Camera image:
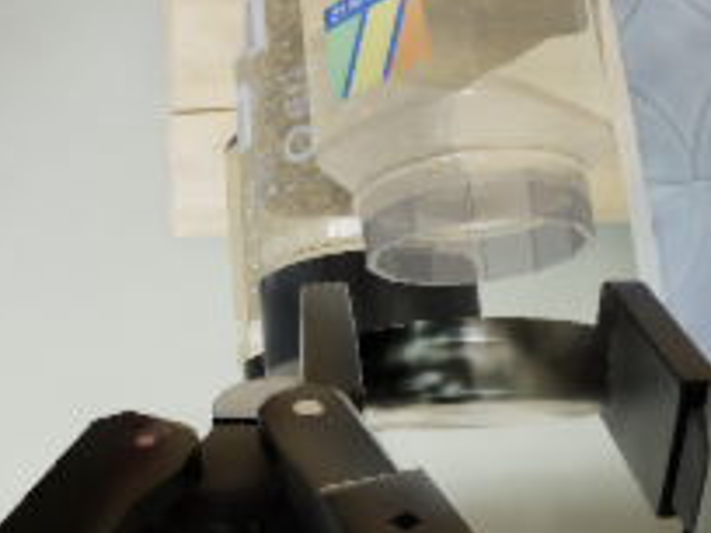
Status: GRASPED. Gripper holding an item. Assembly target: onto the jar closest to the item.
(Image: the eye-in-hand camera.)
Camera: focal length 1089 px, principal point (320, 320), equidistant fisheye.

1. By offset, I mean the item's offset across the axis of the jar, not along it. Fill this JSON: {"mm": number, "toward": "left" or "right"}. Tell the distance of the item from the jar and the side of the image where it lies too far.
{"mm": 3.0, "toward": "left"}
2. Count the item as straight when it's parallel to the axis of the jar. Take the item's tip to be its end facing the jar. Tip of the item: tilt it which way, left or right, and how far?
3° to the left
